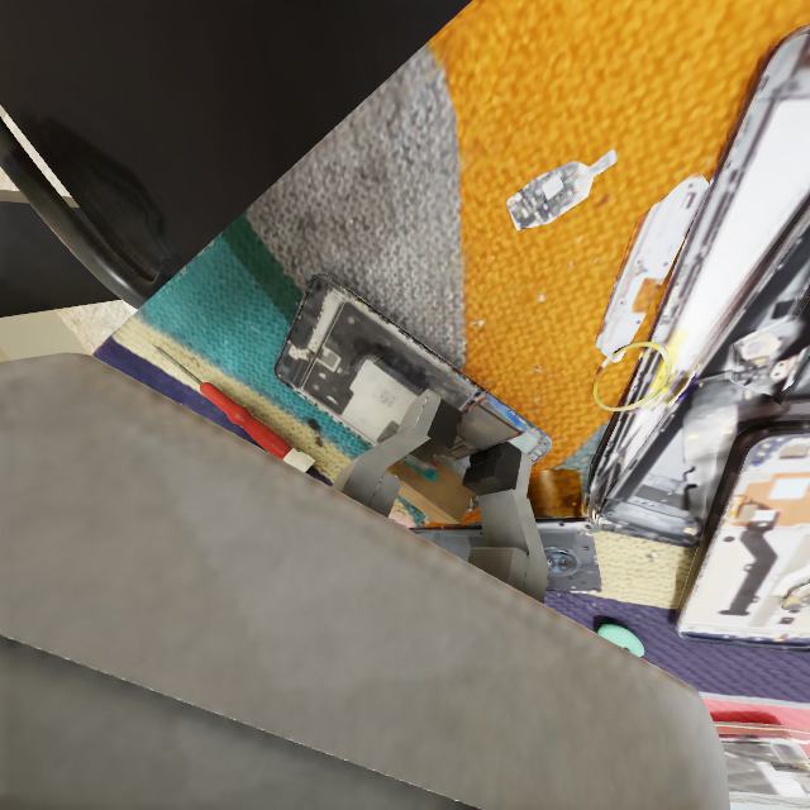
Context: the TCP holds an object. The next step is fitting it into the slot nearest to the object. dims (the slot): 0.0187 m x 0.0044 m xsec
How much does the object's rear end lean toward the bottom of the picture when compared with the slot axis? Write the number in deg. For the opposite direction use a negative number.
0
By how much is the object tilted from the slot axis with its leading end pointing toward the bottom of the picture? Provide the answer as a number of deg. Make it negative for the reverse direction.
0
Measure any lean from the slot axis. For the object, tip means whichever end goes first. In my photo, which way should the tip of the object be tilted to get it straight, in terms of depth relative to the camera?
Away from the camera
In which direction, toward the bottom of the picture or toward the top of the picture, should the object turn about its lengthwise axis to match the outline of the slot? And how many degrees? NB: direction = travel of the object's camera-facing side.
up, 7 degrees
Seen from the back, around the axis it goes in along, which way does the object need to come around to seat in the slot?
Clockwise
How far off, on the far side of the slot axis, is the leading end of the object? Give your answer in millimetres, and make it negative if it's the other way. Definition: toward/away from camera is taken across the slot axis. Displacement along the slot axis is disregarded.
-4
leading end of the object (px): (412, 461)
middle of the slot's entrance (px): (418, 465)
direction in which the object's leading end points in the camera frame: [-0.44, 0.37, 0.82]
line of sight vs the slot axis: 22 degrees
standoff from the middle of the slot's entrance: 4 mm
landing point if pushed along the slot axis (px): (409, 462)
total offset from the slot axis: 5 mm
